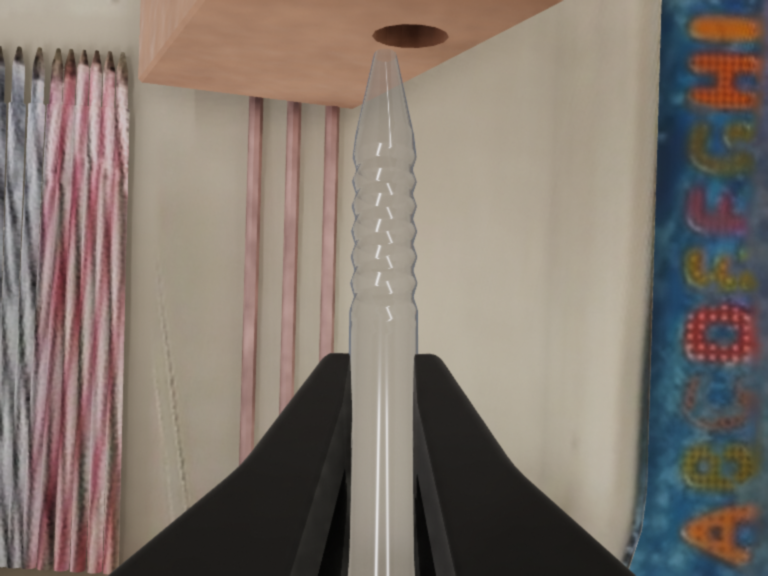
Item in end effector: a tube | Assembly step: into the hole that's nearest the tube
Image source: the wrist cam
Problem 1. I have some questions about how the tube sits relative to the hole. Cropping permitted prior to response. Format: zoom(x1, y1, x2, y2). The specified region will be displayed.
zoom(260, 0, 520, 260)
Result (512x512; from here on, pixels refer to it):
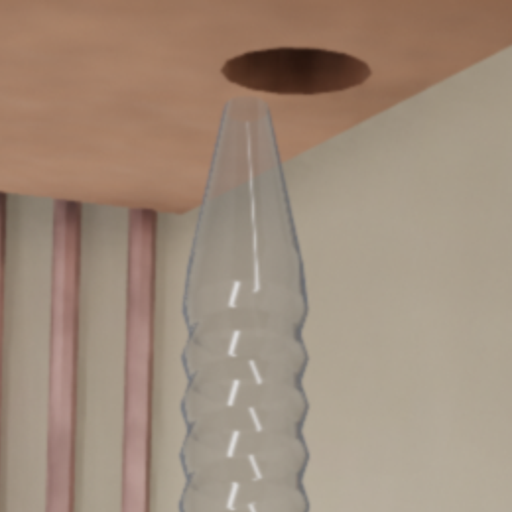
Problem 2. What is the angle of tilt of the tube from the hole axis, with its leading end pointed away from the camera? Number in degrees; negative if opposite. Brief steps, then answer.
If it were straight, the tube would be seen about 74° from end-on
It's seen about 55° from end-on
Its rear end leans 74 - 55 = 19° toward the camera, so its leading end points away from the camera
=> 19
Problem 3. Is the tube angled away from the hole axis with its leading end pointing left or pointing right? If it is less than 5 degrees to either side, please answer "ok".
ok
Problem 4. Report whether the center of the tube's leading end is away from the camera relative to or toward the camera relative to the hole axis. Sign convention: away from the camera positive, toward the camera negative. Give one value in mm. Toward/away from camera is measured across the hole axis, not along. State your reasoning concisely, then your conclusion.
Leading end at (246, 108), hole at (296, 72)
Gap along the axis ≈ 2.5 mm
Pushed straight in, it lands at (247, 77)
Its miss has a component of 6.4 px away from the camera
Scale that way ≈ 3.91 px/mm
Offset = 6.4 / 3.91 = 1.6 mm
=> 1.6
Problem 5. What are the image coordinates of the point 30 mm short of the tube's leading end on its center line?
(244, 455)
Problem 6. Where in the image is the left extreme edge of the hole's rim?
(220, 70)
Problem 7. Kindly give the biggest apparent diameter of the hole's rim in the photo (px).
149 px
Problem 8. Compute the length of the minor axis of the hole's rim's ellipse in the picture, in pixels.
46 px
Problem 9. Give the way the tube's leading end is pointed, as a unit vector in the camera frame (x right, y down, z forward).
[0.00, -0.94, 0.34]
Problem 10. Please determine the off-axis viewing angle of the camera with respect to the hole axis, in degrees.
73 degrees
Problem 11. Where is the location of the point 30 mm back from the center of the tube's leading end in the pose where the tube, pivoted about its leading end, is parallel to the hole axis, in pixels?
(238, 486)
